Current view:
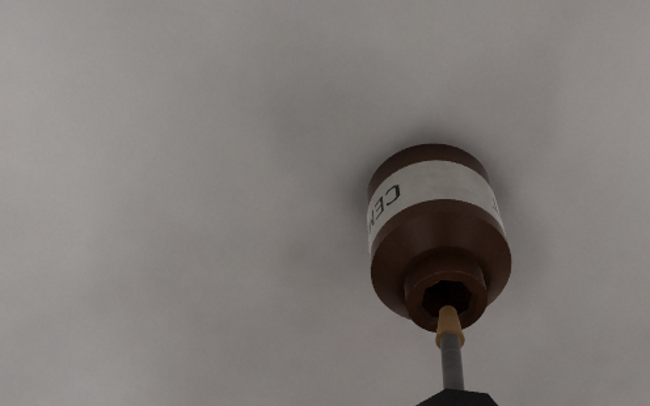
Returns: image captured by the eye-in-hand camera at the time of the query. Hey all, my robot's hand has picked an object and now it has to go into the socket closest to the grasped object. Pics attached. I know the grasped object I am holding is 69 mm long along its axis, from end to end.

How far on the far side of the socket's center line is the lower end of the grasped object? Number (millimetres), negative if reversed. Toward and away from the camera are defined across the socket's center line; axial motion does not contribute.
0

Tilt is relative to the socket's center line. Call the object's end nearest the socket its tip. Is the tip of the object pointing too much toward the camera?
No

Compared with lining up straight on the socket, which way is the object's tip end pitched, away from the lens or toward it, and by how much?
Away from the lens, 6°
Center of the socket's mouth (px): (447, 303)
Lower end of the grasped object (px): (447, 308)
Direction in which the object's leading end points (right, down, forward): [-0.04, -0.40, 0.91]
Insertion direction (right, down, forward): [-0.10, -0.49, 0.87]
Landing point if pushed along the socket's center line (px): (446, 302)
